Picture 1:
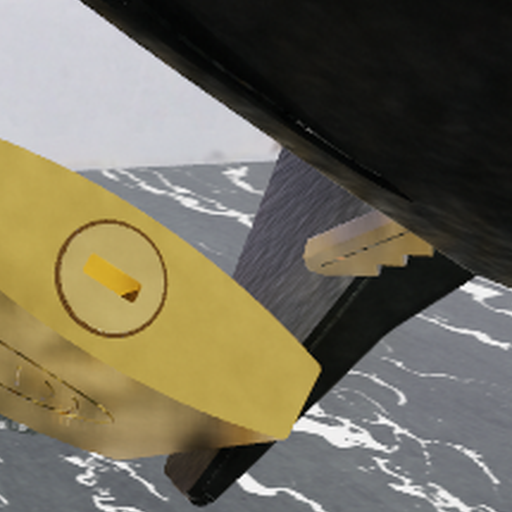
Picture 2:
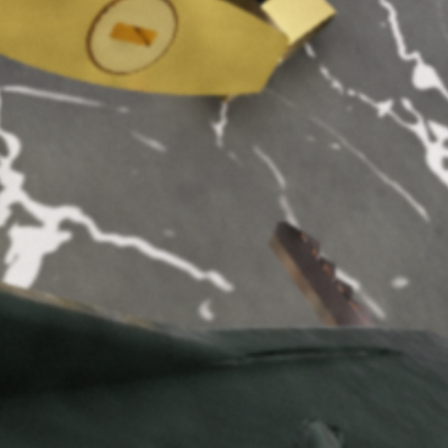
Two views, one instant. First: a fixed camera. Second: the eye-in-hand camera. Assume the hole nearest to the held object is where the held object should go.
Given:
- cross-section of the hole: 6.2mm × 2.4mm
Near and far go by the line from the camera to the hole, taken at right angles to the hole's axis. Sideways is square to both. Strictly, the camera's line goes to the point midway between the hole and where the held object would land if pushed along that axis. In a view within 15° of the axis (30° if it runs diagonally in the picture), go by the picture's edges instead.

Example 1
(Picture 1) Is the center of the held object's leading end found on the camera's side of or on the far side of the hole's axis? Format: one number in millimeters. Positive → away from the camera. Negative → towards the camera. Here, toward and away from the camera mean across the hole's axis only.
0.5

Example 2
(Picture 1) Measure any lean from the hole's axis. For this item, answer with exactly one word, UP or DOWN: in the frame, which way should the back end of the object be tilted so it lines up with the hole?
DOWN

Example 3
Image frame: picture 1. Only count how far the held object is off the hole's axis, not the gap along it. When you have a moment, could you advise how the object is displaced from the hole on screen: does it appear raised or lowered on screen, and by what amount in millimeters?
Lowered, 4.4 mm

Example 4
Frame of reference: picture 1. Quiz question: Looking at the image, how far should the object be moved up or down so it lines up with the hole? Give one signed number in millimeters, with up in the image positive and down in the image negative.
+4.4 mm

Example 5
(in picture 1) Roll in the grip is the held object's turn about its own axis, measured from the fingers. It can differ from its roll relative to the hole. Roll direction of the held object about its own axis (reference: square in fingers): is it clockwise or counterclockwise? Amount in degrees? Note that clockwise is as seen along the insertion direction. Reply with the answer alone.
15 degrees counterclockwise

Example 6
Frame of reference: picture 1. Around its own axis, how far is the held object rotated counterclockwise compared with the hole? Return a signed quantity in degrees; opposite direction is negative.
14

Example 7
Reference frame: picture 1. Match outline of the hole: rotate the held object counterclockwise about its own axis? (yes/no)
no
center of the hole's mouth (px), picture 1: (112, 278)
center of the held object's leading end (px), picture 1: (316, 261)
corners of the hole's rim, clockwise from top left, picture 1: (91, 251), (143, 284), (133, 304), (81, 271)
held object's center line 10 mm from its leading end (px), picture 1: (388, 233)
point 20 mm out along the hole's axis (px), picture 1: (211, 240)
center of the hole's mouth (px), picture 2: (133, 34)
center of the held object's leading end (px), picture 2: (277, 227)
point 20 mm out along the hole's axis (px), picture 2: (209, 135)
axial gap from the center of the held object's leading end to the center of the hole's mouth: 32.6 mm
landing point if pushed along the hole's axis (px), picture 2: (149, 56)
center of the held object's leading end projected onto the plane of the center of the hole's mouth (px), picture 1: (132, 318)
